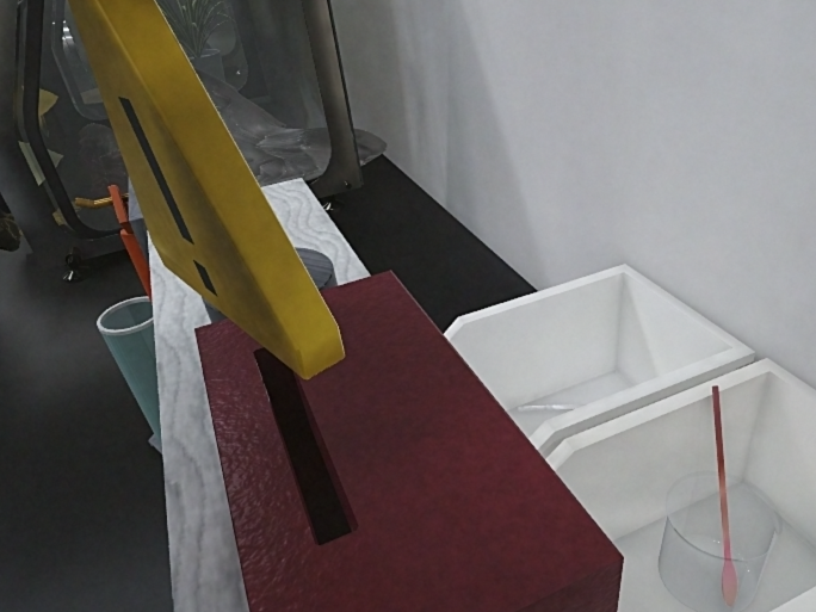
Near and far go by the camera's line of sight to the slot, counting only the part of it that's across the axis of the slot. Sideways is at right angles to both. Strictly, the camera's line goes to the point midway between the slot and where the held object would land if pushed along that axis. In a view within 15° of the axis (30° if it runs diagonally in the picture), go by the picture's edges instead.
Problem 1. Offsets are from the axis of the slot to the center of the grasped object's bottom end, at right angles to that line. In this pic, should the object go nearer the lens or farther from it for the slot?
Farther
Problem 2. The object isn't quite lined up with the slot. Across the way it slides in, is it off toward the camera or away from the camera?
toward
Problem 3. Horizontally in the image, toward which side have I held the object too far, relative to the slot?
The left.
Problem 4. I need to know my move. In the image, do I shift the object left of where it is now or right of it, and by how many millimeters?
Right of it, 2.7 mm
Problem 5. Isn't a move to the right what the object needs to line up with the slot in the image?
Yes
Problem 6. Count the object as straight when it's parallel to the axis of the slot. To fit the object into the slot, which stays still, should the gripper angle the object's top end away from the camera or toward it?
Angle the top end 2.7 degrees toward the camera.
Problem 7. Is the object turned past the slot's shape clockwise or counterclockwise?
counterclockwise
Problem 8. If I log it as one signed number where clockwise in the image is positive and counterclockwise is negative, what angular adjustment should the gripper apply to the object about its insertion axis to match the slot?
16.4°
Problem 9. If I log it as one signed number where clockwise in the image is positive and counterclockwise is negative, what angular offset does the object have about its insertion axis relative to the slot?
-16.4°
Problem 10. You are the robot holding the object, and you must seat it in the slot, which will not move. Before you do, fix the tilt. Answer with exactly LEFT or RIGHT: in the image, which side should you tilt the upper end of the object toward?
RIGHT
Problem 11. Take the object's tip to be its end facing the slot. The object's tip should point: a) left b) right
a
